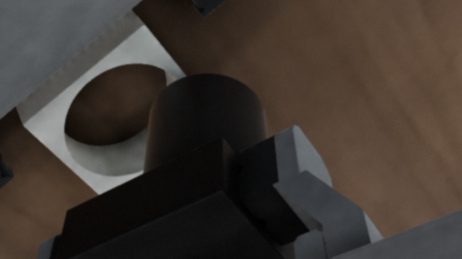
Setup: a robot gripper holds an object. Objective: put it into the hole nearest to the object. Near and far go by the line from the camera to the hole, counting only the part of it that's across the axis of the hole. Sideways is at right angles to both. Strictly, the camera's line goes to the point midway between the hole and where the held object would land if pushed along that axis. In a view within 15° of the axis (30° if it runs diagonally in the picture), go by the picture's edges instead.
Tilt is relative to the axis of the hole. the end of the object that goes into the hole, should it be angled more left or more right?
left
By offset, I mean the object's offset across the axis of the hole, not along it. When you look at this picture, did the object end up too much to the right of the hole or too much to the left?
right
